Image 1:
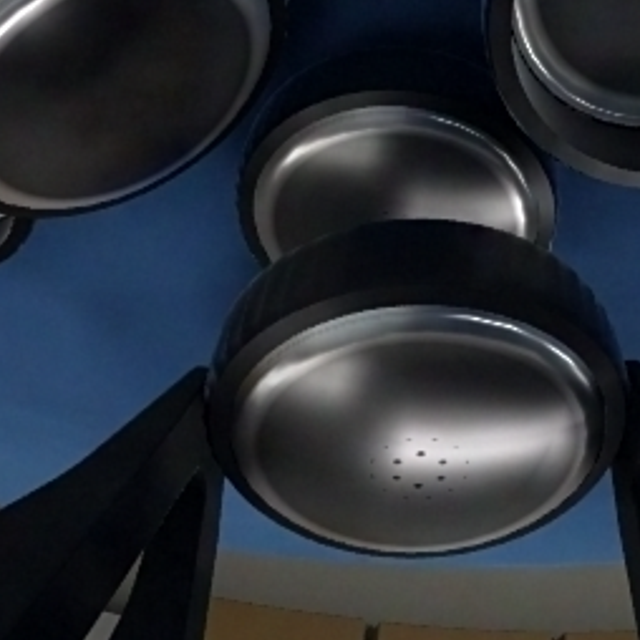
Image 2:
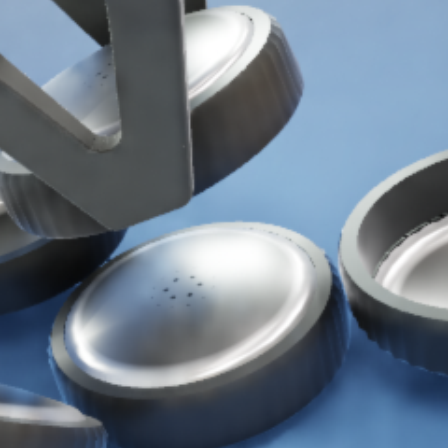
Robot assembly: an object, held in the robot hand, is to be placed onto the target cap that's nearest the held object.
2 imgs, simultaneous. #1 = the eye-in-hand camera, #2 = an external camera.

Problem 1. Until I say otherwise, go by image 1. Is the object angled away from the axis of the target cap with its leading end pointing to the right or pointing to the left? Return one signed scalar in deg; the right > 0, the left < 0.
-3

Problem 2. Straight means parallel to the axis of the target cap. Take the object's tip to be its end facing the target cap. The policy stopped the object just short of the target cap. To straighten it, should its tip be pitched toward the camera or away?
Its tip should be pitched toward the camera.

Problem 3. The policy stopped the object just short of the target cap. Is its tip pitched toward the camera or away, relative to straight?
Its tip is pitched away from the camera.

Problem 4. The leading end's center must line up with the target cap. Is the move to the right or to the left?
left

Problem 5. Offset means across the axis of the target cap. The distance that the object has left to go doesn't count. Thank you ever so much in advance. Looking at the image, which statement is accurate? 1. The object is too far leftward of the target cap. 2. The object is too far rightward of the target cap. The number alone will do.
2

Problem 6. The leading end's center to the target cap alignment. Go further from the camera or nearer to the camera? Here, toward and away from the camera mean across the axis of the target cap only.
nearer

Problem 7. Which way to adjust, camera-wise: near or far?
Near.
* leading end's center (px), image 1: (416, 383)
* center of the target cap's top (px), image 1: (393, 240)
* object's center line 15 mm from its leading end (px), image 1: (419, 462)
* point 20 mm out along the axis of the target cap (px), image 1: (386, 331)
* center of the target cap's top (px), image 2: (182, 287)
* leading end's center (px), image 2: (155, 146)
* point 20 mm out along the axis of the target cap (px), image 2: (153, 198)
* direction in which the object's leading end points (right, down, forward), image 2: [0.44, 0.80, 0.41]
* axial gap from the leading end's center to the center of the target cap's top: 27.7 mm
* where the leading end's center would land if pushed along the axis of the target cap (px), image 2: (195, 271)
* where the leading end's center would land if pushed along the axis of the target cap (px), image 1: (421, 251)
